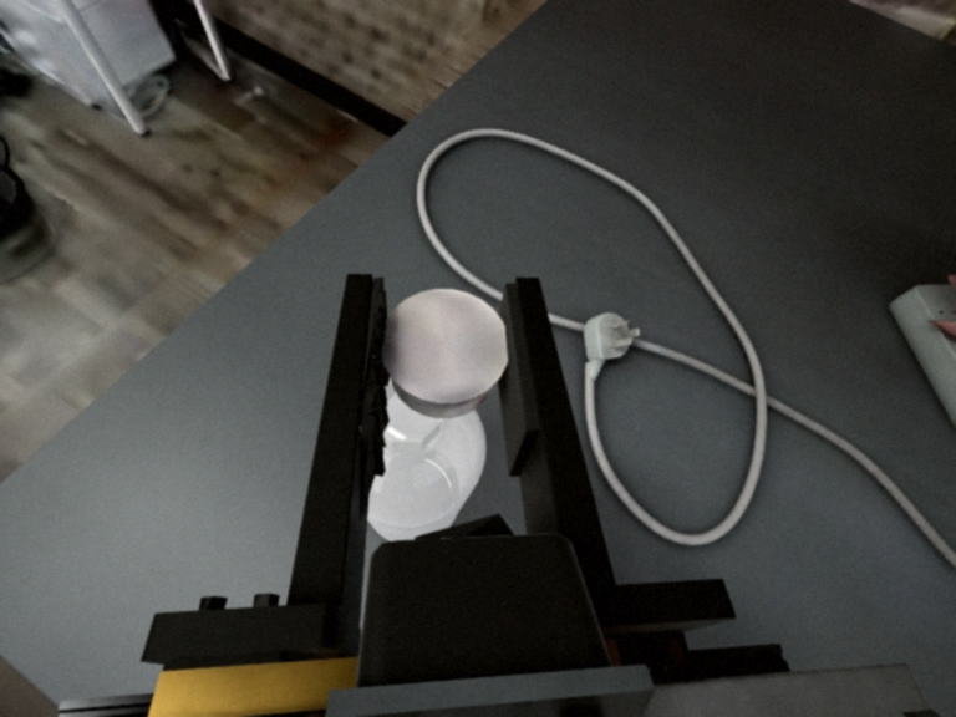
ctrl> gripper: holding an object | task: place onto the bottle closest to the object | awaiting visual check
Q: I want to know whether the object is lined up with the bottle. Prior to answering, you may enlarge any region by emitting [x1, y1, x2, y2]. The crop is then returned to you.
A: [310, 250, 510, 450]
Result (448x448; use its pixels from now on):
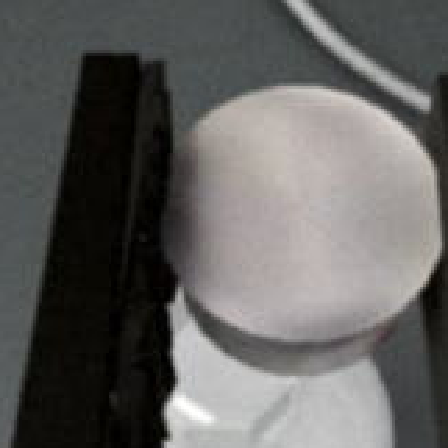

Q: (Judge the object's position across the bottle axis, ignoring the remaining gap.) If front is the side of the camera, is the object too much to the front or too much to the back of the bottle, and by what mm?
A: Too much to the back, 1.2 mm.

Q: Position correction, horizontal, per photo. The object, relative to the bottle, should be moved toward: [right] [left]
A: Left

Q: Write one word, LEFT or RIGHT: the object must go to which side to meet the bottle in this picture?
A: LEFT
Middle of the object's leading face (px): (297, 264)
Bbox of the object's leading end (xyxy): [178, 163, 414, 376]
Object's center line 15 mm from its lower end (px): (302, 212)
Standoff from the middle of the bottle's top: 32.1 mm
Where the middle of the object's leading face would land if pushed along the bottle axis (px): (288, 345)
